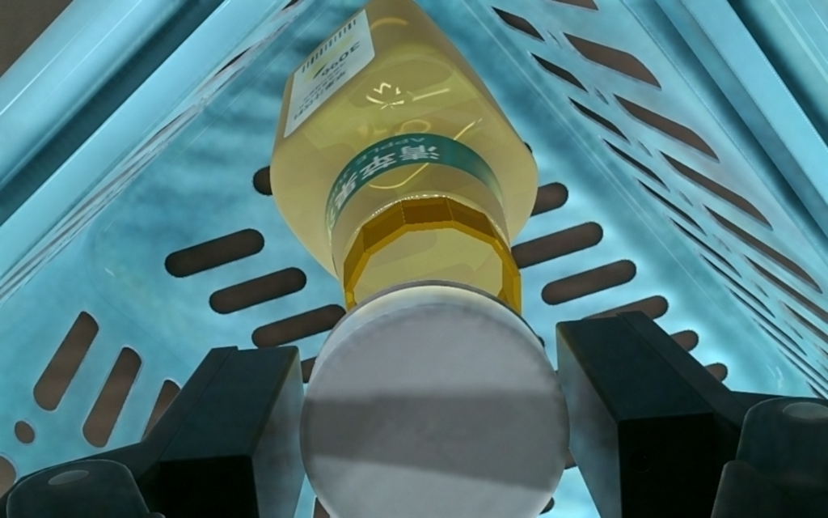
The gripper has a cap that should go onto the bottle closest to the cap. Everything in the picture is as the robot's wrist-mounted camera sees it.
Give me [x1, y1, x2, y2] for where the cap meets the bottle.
[250, 98, 670, 518]
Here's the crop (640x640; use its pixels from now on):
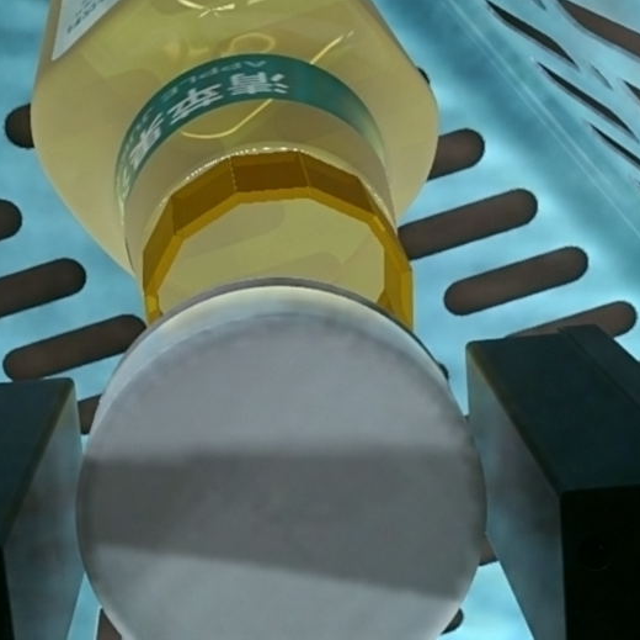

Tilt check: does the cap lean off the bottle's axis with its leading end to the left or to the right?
right

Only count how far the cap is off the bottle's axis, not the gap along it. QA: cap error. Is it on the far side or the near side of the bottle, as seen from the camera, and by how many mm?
Far side, 4.0 mm

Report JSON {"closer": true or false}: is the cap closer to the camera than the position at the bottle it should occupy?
{"closer": false}

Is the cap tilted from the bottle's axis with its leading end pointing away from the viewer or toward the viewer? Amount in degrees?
away, 15°

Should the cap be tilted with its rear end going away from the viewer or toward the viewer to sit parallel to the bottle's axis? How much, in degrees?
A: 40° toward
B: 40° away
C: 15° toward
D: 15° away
D

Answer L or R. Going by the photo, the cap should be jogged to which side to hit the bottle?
R

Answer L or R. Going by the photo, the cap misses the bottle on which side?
L

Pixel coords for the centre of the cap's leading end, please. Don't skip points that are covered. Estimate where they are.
(277, 460)

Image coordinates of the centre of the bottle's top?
(280, 314)

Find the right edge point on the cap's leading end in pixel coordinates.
(461, 424)

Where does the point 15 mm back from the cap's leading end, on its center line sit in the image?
(281, 512)

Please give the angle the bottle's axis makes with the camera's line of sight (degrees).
27°

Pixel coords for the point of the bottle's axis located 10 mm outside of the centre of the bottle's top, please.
(289, 354)

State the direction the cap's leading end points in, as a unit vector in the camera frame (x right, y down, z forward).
[0.00, -0.16, 0.99]

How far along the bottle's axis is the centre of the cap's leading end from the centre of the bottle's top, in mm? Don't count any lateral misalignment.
24.3 mm

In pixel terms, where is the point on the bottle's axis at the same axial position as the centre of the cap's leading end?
(304, 420)

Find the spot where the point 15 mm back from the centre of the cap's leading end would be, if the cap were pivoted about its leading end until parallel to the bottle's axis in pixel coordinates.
(293, 548)

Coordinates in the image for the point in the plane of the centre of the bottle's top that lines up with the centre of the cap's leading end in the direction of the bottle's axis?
(257, 349)

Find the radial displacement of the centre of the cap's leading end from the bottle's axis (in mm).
5.4 mm
